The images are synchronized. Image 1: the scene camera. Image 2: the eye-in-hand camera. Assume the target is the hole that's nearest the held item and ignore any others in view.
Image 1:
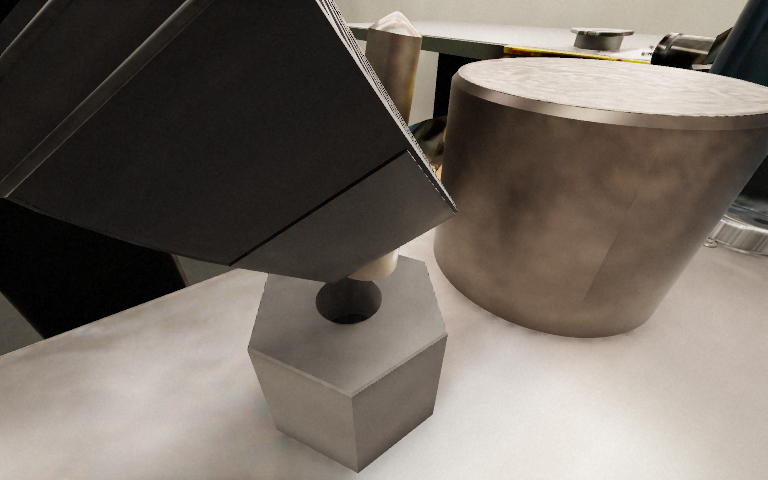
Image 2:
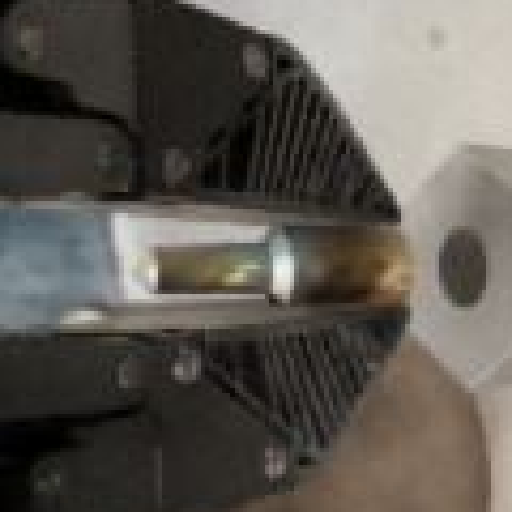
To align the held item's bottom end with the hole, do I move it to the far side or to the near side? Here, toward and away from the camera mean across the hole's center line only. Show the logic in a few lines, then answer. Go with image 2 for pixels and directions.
Image 2: leading end at (395, 265), hole at (462, 268)
Image 1: leading end at (362, 257), hole at (349, 298)
Let g be the gap along the axis, d the offset away from image 2's camera, and s the offset downward in image 2
s ≈ -0.6 mm
In image 2 it looks 12.2 mm out along the axis: 0.8 g + 0.6 d = 12.2
In image 1 it looks 3.4 mm across the axis (right is positive): 1.0 d + 0.03 s = 3.4
Solving: g = 12.7 mm, d = 3.4 mm
Answer: Near side

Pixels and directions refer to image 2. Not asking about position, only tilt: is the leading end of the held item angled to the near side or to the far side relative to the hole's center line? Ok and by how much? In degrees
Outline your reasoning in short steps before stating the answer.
If it were straight, the held item would be seen about 57° from end-on
It's seen about 65° from end-on
Its rear end leans 65 - 57 = 8° to the far side, so its leading end points to the near side
Answer: Near side, 8 degrees
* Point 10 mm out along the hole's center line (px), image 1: (346, 266)
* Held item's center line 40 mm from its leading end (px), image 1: (393, 45)
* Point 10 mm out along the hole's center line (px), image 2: (418, 268)
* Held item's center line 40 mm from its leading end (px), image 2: (161, 270)
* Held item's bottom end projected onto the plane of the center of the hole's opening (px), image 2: (451, 265)
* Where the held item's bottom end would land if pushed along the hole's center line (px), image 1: (363, 299)

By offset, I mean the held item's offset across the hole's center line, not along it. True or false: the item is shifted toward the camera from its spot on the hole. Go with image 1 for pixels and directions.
True
